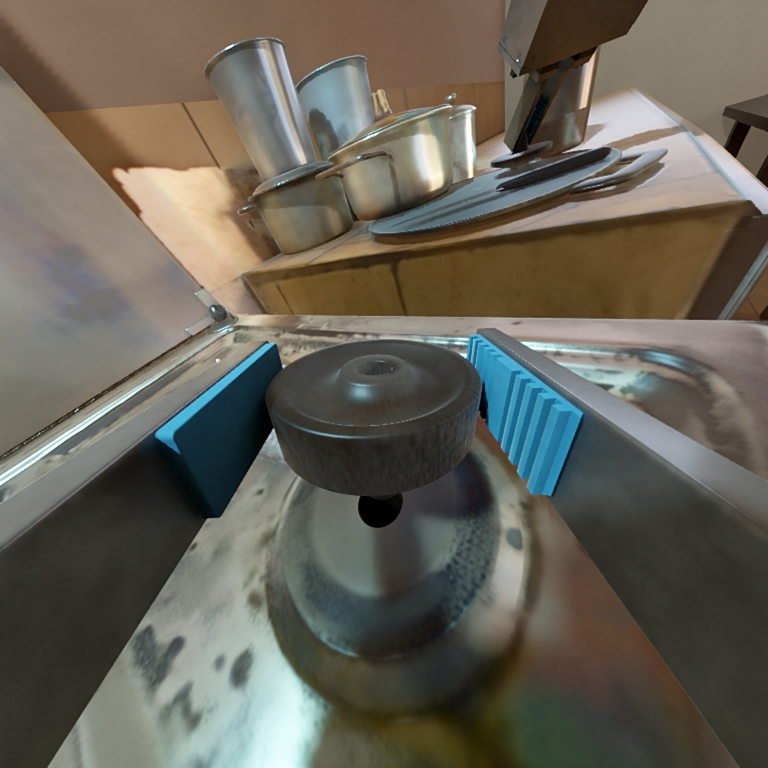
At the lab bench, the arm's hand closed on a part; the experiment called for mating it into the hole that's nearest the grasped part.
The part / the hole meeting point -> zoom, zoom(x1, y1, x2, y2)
zoom(320, 370, 510, 560)
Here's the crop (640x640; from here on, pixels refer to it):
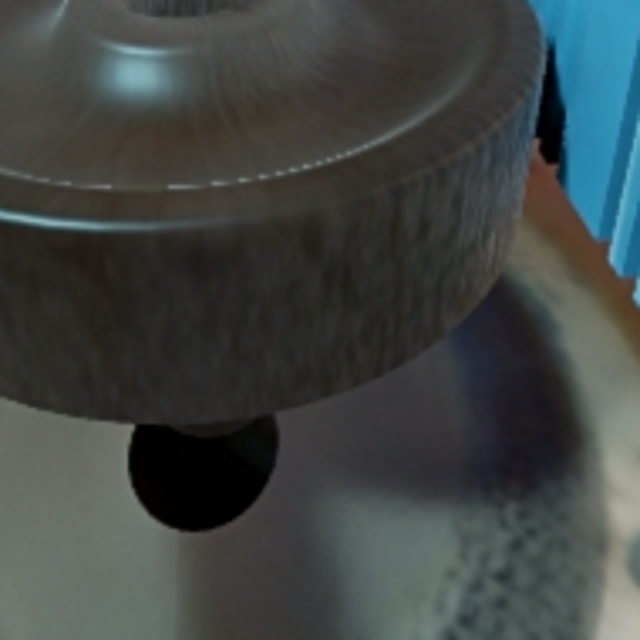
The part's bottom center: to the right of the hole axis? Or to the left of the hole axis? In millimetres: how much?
5.5 mm right
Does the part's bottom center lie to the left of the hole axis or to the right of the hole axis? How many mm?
5.5 mm right
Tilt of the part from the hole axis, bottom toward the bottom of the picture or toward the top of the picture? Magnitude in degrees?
13 degrees down
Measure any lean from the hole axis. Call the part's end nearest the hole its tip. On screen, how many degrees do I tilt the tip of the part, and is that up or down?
13°, up
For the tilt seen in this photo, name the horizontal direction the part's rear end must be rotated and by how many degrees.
Left, 13°
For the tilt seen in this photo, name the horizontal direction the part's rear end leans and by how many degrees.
Right, 13°
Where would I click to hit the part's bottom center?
(210, 389)
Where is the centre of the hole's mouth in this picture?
(202, 444)
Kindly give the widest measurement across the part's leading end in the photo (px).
121
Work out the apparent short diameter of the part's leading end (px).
101
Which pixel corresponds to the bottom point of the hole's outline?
(201, 532)
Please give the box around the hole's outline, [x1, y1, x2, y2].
[127, 368, 278, 532]
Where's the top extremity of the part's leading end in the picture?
(211, 341)
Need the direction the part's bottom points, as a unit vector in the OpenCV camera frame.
[0.05, 0.88, 0.47]
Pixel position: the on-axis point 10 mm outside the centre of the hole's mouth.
(178, 412)
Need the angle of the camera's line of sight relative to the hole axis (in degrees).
28
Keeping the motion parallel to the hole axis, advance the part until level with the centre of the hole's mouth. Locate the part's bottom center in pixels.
(241, 437)
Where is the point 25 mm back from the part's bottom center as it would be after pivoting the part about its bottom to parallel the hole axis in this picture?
(140, 279)
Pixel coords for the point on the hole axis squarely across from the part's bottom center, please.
(168, 397)
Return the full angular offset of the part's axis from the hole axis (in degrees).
19
